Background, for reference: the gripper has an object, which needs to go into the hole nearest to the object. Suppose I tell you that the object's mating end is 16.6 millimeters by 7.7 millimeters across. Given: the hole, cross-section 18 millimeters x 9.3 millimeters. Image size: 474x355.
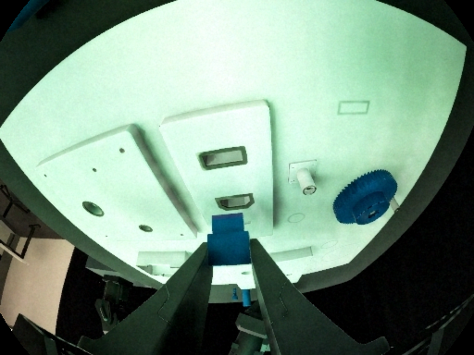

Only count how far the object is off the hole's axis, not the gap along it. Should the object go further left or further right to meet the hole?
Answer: right
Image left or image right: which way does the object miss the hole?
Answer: Image left
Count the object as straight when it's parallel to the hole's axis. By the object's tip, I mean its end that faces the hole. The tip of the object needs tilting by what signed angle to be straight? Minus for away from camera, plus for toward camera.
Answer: -16°
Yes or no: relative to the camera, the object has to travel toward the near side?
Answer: No
